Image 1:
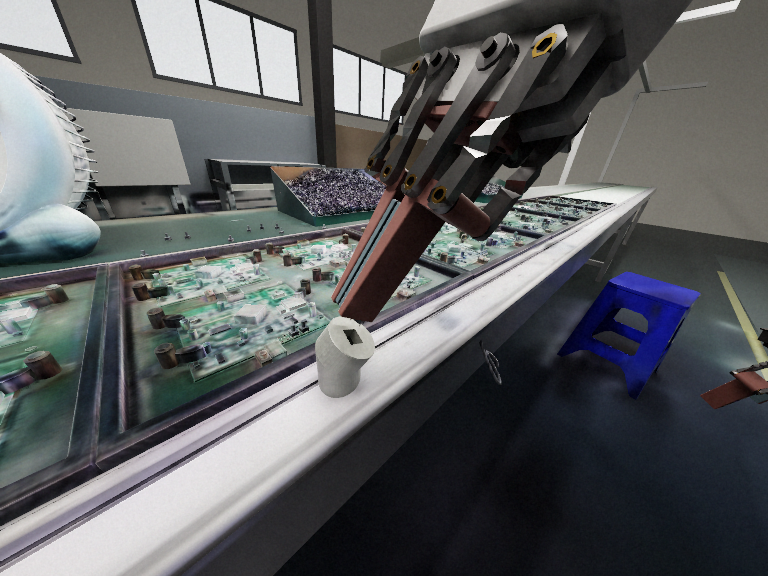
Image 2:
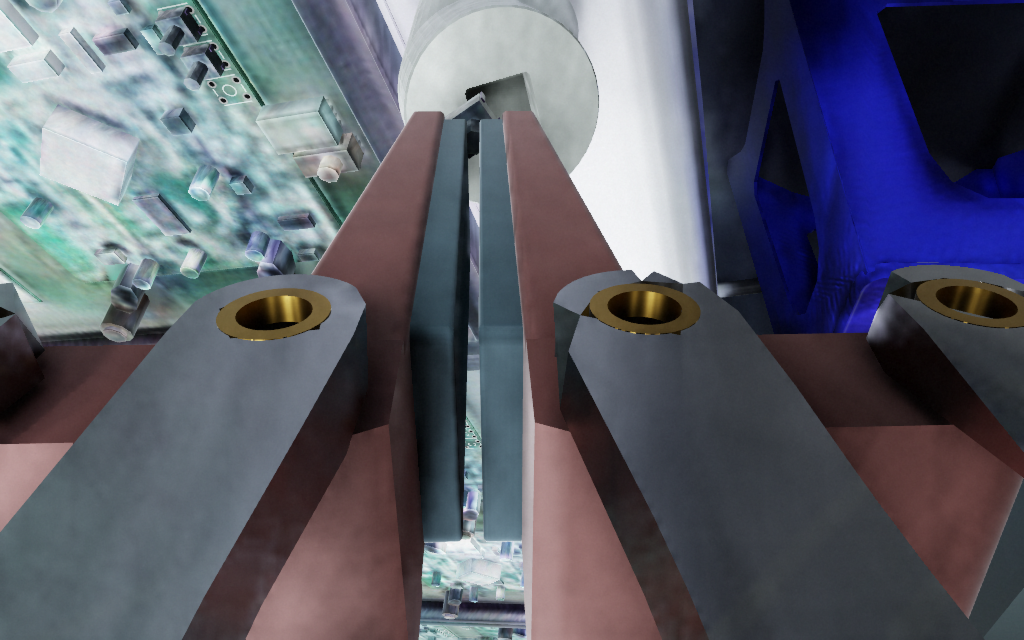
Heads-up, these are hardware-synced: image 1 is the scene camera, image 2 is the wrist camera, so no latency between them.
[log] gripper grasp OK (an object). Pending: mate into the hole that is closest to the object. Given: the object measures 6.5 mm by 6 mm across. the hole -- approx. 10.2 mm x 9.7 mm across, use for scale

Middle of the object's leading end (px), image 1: x=356, y=322
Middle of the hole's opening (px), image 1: x=353, y=336
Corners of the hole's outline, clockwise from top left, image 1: x=342, y=329, x=355, y=328, x=363, y=342, x=350, y=344
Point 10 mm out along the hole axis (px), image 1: x=362, y=325
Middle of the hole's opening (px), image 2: x=504, y=111
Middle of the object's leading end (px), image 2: x=474, y=119
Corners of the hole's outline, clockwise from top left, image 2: x=464, y=89, x=528, y=70, x=542, y=132, x=480, y=151
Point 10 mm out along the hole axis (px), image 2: x=517, y=126
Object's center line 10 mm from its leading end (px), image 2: x=473, y=141
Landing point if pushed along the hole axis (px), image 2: x=468, y=110
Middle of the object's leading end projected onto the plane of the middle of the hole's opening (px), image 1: x=351, y=328
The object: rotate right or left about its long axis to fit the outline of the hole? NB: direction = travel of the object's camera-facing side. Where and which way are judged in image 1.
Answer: Left
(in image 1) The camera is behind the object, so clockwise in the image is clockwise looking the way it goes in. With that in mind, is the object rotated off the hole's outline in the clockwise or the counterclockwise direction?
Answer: It's rotated off in the counterclockwise direction.
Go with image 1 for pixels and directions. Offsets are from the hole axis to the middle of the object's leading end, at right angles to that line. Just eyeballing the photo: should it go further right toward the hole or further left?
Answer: It should go further right.
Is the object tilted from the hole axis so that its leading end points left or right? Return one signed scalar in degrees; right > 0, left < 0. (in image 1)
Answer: 9
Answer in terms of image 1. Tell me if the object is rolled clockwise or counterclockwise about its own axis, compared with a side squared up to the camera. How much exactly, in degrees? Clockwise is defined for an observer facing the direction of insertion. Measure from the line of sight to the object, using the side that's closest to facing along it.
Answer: Can't tell exactly from this view: probably between 30° clockwise and 4° counterclockwise. I'd look again from closer, or from another side.
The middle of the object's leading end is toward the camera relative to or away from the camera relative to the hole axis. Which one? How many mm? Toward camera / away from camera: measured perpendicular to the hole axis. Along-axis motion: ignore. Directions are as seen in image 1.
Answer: Away, 4.3 mm
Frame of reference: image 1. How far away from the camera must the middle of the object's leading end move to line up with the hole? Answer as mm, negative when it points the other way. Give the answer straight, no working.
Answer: -4.3
